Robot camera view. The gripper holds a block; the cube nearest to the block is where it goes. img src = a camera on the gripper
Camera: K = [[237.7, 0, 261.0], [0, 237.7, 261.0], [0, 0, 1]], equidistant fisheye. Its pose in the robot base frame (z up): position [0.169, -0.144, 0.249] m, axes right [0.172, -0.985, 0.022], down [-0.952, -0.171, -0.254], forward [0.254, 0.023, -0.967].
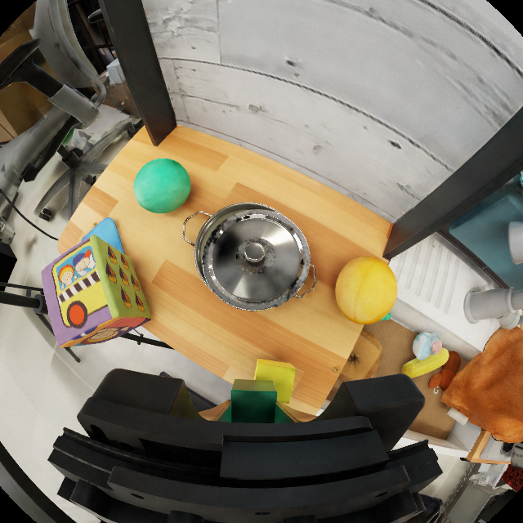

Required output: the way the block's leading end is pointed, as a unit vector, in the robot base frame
[0.02, 0.01, -1.00]
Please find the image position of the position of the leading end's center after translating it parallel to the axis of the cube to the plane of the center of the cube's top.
[253, 395]
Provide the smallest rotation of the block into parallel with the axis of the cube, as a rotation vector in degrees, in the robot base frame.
[-1, 1, 0]
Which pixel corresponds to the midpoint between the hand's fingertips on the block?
[251, 405]
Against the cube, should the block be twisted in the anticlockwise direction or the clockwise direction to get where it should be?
clockwise
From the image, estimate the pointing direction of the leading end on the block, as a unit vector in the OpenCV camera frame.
[-0.03, 0.23, 0.97]
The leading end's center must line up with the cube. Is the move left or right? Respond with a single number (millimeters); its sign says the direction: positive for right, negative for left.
16.6
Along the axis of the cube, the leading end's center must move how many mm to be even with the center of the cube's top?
Can't tell exactly at this size: probably 0 to 7 mm. A closer look would settle it.
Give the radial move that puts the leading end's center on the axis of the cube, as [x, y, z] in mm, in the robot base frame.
[11.9, -13.8, 0.0]
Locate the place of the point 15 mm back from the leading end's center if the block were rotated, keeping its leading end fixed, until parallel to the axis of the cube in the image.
[253, 403]
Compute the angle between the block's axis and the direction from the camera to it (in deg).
19
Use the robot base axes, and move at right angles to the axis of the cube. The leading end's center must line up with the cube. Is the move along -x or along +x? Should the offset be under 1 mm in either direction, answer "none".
+x
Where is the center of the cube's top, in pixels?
[273, 384]
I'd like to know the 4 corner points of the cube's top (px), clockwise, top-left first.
[258, 363], [296, 368], [289, 404], [251, 399]
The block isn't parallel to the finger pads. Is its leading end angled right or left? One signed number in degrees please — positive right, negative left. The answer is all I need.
1
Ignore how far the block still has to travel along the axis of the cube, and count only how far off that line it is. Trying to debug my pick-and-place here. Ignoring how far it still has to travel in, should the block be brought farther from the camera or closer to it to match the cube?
Closer
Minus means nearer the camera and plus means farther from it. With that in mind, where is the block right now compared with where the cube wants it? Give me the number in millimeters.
+7.7 mm
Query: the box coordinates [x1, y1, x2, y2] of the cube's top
[251, 363, 296, 404]
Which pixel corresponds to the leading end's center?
[253, 397]
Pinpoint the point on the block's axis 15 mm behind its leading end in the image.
[253, 404]
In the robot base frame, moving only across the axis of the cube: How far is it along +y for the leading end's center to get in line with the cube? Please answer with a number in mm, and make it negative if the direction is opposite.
-13.8
